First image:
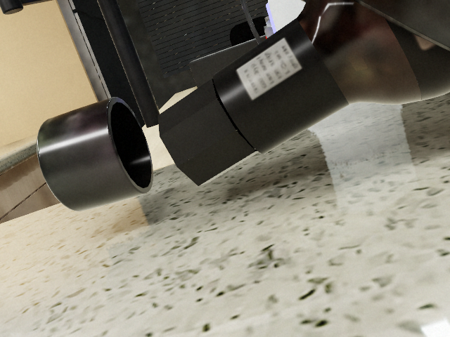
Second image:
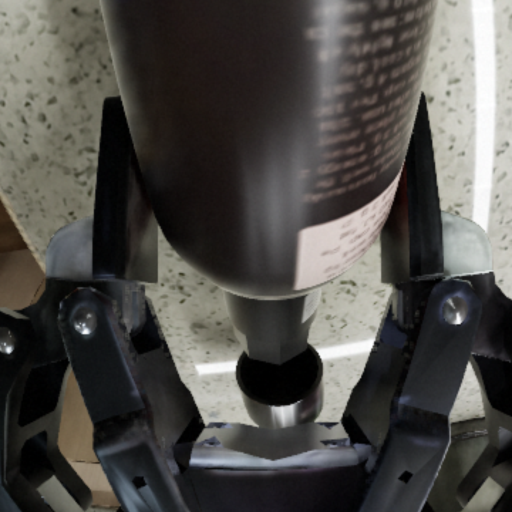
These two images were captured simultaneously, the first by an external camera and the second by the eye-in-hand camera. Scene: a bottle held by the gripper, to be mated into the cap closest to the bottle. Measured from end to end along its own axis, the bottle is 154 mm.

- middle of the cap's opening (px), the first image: (131,145)
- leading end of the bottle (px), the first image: (184,149)
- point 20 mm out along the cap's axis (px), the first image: (188,127)
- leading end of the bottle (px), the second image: (273,329)
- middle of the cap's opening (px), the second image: (279,368)
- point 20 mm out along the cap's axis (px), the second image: (274,335)
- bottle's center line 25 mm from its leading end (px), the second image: (272,296)
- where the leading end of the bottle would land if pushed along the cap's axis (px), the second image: (277,355)
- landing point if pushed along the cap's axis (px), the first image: (139,163)
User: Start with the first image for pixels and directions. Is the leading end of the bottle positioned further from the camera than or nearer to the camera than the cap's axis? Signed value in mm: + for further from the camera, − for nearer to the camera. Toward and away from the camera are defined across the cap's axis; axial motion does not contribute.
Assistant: 1.6
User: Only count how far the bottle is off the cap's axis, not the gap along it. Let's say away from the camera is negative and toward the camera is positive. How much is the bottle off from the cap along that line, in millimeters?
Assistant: -1.6 mm
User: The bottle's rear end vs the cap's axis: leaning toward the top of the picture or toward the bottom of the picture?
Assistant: up
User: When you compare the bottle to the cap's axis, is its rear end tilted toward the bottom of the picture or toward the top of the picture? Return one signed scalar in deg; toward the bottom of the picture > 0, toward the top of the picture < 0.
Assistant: -15
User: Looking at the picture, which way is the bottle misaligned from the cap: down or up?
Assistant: Down
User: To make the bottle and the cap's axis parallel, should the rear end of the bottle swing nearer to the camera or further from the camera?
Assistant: further
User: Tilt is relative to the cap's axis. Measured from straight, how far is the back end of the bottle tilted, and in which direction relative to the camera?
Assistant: 7°, toward the camera
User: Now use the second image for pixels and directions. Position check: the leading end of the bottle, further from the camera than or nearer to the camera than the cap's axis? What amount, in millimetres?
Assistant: 6.6 mm further
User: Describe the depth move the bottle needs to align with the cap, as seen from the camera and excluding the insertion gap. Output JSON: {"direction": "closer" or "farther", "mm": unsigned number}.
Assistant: {"direction": "closer", "mm": 6.6}
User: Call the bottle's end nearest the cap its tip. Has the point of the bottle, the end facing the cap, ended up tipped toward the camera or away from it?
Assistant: Away from it
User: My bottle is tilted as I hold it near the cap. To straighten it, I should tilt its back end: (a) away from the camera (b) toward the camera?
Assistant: a
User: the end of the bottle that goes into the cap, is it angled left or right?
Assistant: left
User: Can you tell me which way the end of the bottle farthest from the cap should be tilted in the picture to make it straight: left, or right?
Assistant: Left
